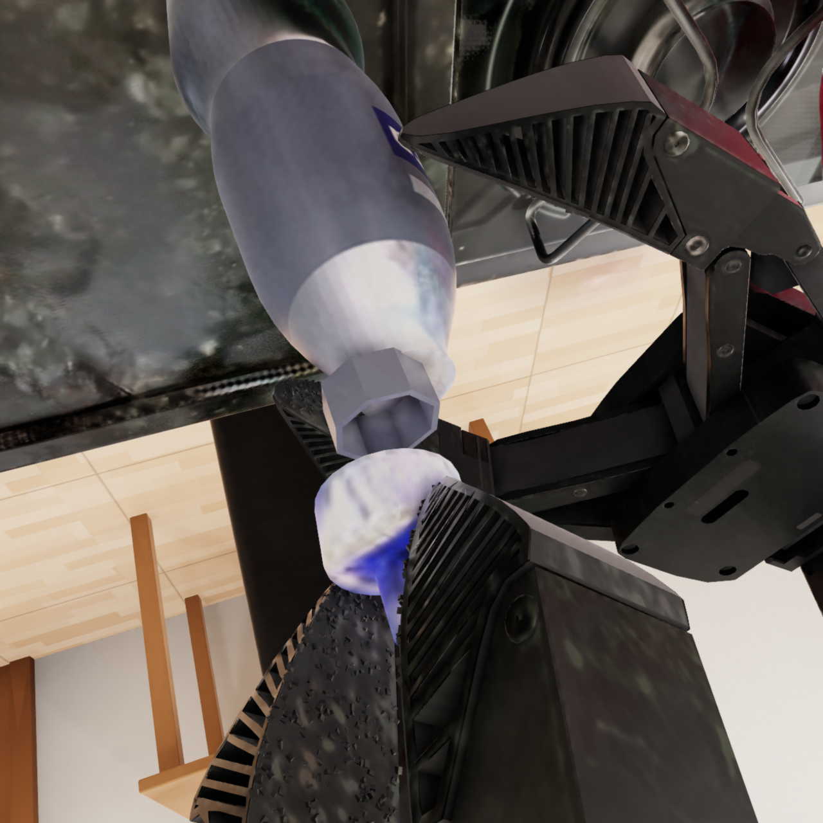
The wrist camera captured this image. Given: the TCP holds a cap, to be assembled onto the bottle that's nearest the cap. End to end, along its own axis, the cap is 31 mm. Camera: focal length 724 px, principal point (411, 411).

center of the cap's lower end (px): (387, 493)
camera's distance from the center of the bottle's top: 15.5 cm
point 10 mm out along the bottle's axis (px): (403, 465)
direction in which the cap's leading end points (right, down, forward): [-0.22, -0.74, 0.64]
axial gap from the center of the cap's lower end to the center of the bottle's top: 15 mm
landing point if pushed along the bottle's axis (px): (366, 436)
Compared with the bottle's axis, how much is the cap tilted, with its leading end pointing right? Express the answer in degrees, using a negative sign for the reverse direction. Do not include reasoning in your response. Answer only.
5
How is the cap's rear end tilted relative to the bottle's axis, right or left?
left
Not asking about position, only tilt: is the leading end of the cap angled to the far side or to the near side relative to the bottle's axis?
far side
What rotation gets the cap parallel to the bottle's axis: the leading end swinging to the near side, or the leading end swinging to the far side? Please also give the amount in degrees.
near side, 5 degrees
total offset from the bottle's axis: 5 mm
